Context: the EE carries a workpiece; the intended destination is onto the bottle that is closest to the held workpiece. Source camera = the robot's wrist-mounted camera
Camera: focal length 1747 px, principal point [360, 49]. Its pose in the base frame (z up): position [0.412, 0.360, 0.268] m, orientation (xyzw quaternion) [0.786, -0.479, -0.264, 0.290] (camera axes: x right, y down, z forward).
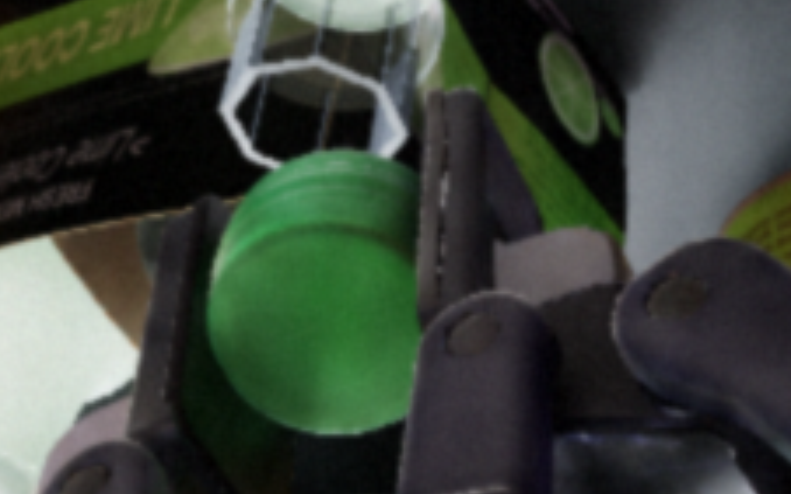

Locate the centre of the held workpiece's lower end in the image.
[346, 253]
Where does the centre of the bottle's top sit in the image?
[312, 122]
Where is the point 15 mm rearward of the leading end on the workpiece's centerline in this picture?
[333, 318]
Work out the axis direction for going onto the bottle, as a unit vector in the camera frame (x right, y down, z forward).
[0.14, -0.71, 0.69]
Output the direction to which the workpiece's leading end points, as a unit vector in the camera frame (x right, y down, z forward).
[0.08, -0.32, 0.94]
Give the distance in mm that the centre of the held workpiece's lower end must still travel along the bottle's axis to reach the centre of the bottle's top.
14 mm
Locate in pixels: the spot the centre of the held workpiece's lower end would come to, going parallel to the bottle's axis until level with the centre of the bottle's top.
[363, 159]
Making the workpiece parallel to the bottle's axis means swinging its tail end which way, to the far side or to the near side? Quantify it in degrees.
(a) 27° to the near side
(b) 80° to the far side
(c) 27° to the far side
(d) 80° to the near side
c
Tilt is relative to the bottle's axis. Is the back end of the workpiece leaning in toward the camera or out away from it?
toward
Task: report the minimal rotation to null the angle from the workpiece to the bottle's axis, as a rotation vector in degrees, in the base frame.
[9, -25, 0]
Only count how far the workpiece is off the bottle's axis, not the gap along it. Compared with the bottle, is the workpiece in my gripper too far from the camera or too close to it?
It's too far from the camera.
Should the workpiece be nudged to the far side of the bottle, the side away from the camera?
No
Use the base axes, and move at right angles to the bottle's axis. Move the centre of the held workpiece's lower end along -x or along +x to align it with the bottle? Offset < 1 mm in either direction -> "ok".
+x
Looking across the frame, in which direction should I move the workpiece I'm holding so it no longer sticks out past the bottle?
To the left.
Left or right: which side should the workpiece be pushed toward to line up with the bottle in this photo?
left
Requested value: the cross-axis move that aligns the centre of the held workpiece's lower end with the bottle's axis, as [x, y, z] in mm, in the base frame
[2.5, 7.3, 0.0]
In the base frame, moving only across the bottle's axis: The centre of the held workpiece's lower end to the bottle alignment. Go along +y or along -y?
+y
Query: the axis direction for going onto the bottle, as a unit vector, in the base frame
[0.00, 0.00, -1.00]
